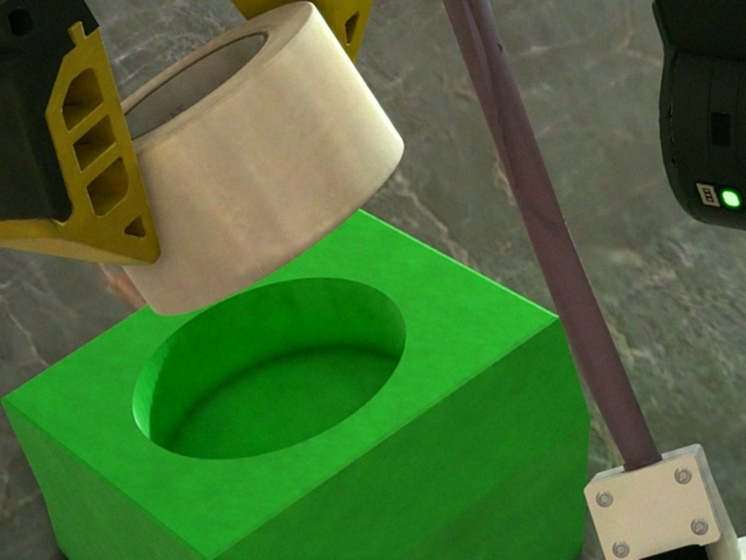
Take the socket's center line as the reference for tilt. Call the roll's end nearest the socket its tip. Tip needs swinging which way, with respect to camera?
Away from the camera.

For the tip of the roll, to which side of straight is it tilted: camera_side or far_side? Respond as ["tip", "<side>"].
["tip", "camera_side"]

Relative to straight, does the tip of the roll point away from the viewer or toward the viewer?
toward

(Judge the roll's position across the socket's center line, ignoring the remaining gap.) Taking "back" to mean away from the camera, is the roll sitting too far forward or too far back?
too far forward

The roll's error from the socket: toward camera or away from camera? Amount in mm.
Toward camera, 16.5 mm.

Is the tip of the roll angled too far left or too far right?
Too far right

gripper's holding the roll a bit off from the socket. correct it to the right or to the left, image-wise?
to the left

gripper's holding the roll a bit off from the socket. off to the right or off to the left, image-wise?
to the right

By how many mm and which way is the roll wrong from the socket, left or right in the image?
13.1 mm right
